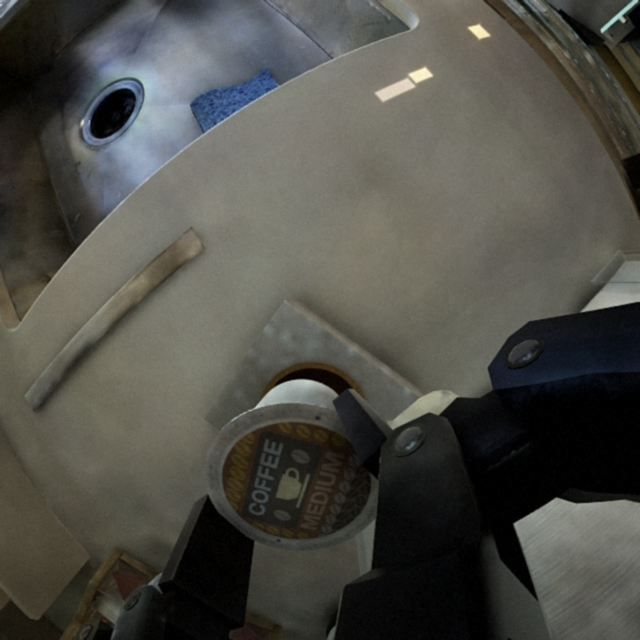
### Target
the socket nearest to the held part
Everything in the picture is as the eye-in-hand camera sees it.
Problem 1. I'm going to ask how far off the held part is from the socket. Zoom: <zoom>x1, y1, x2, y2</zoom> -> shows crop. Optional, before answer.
<zoom>150, 350, 410, 610</zoom>
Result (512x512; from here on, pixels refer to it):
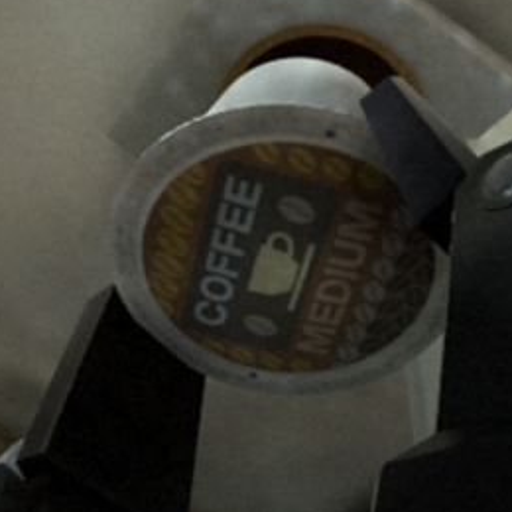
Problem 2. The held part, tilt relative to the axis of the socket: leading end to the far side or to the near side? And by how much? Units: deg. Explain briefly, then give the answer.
If it were straight, the held part would be seen about 24° from end-on
It's seen about 24° from end-on
Its rear end leans 24 - 24 = 0°
Final answer: 0 deg
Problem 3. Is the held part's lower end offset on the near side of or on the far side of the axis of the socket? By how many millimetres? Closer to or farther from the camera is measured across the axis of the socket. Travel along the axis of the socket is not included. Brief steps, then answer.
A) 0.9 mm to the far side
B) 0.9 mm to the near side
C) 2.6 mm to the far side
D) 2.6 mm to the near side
Leading end at (300, 142), socket at (320, 127)
Gap along the axis ≈ 15.8 mm
Pushed straight in, it lands at (305, 114)
Its miss has a component of 10.7 px to the near side
Scale that way ≈ 4.07 px/mm
Offset = 10.7 / 4.07 = 2.6 mm
Final answer: D
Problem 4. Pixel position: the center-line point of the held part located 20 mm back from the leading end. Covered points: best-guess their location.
(295, 189)
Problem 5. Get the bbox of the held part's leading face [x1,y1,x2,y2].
[210, 56, 391, 219]
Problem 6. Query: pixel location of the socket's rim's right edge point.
(414, 139)
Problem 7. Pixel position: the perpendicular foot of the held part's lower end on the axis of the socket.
(316, 156)
